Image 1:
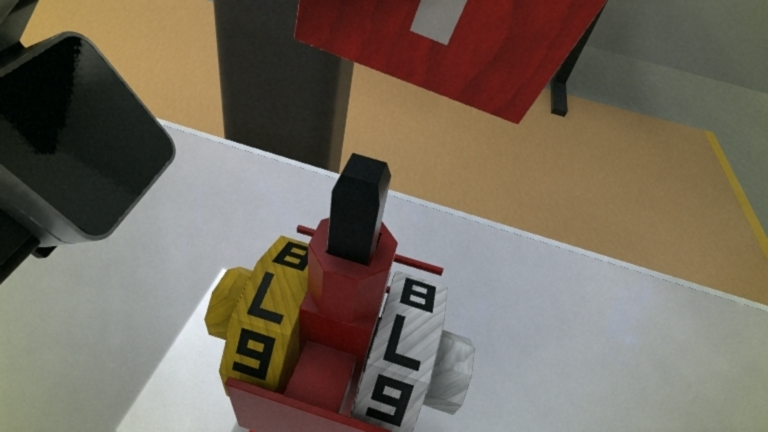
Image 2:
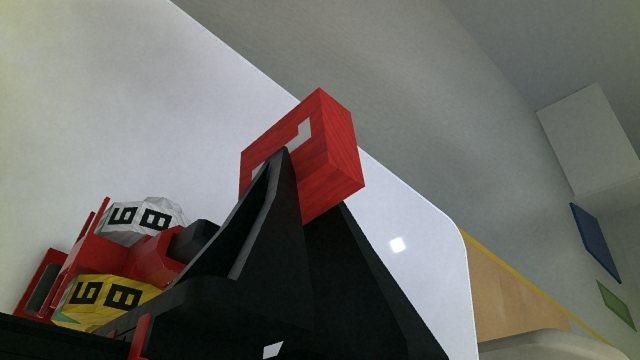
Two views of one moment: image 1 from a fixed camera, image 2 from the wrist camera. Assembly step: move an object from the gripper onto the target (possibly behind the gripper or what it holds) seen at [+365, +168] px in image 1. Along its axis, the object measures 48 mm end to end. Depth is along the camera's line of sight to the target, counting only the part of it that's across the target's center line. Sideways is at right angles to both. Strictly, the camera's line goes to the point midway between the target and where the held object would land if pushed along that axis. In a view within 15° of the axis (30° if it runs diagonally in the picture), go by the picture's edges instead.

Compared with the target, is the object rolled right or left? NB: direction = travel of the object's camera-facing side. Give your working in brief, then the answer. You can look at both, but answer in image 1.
Across its leading end, its midline runs from [310, 14] to [516, 95]
Matched to the target, that would run from [317, 6] to [515, 105]
So it's rolled about 10° right
Final answer: right
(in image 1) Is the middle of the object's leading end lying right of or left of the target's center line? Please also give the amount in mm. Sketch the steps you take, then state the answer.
Leading end at [416, 55], target at [365, 168]
Gap along the axis ≈ 30.2 mm
Pushed straight on, it lands at [390, 179]
Its miss has a component of 26.7 px right
Scale that way ≈ 4.26 px/mm
Offset = 26.7 / 4.26 = 6.3 mm
Final answer: 6.3 mm right
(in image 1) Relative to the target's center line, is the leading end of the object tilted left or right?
left
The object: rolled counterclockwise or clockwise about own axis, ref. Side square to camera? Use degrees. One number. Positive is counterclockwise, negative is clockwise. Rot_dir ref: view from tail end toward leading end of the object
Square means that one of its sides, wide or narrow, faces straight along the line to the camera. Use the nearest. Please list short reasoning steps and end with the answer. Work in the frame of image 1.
Across its leading end, its midline runs from [310, 14] to [516, 95]
Square to the camera, that would run from [312, 11] to [516, 99]
So it's rolled about 4° counterclockwise
Final answer: 4
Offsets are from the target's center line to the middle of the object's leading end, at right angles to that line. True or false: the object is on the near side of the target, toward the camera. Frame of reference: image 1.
True
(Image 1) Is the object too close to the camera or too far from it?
Too close
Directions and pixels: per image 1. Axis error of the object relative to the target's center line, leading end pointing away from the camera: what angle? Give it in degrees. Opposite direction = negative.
4
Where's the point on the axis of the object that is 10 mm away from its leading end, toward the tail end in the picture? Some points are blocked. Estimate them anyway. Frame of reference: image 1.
[438, 1]
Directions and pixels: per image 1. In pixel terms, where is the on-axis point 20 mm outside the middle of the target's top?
[376, 92]
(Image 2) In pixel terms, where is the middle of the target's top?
[212, 231]
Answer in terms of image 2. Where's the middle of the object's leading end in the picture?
[256, 196]
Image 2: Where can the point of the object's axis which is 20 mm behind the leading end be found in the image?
[289, 172]
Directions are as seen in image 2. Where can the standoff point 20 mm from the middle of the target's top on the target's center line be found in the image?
[236, 216]
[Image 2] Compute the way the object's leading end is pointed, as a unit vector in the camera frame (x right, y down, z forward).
[-0.72, 0.50, 0.48]
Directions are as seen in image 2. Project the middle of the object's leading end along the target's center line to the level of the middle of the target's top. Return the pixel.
[218, 220]
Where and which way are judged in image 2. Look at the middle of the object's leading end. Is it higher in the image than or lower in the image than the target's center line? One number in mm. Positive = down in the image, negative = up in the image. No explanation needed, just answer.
-2.7
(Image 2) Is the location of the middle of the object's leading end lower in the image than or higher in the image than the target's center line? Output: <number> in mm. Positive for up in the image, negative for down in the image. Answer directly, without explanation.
2.7
